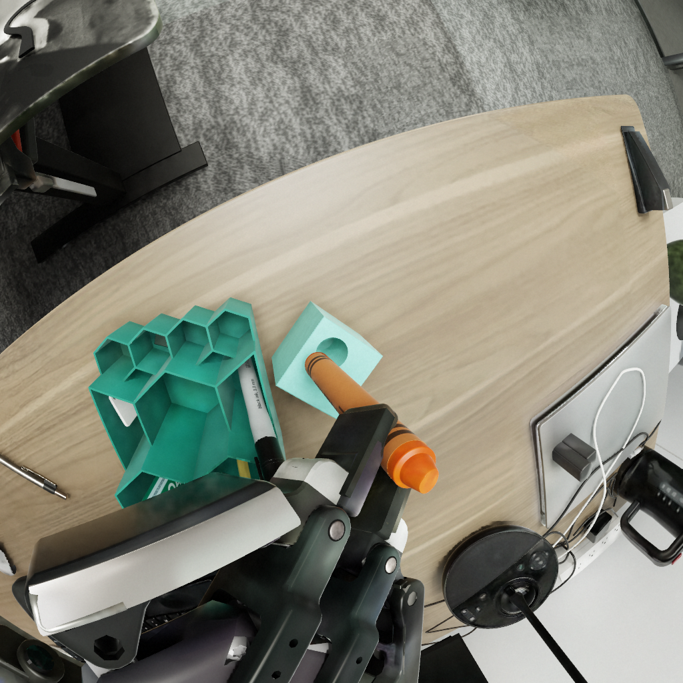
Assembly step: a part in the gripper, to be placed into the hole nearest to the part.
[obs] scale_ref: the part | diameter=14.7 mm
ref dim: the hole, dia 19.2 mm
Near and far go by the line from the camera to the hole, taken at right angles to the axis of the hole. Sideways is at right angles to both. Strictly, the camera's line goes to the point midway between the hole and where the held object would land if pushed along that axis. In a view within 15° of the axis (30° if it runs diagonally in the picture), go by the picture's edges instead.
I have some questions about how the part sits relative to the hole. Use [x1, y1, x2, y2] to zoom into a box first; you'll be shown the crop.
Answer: [260, 300, 380, 420]
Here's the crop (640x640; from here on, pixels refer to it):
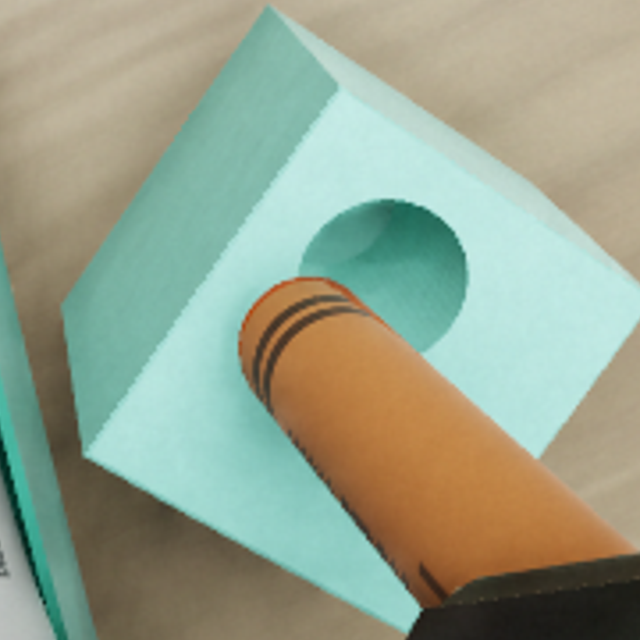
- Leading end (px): (303, 340)
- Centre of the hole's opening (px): (383, 283)
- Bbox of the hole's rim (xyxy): [296, 199, 468, 365]
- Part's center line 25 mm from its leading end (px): (373, 416)
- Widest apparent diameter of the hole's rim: 176 px
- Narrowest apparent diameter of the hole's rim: 162 px
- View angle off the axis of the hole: 22°
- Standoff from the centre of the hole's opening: 8 mm
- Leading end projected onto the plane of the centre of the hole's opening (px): (291, 317)
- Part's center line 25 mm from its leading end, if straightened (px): (349, 432)

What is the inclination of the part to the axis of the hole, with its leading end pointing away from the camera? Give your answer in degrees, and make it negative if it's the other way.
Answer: 0

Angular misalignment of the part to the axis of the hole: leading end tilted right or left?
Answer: Left

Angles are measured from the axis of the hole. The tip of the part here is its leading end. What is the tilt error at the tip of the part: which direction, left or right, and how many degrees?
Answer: Left, 6°
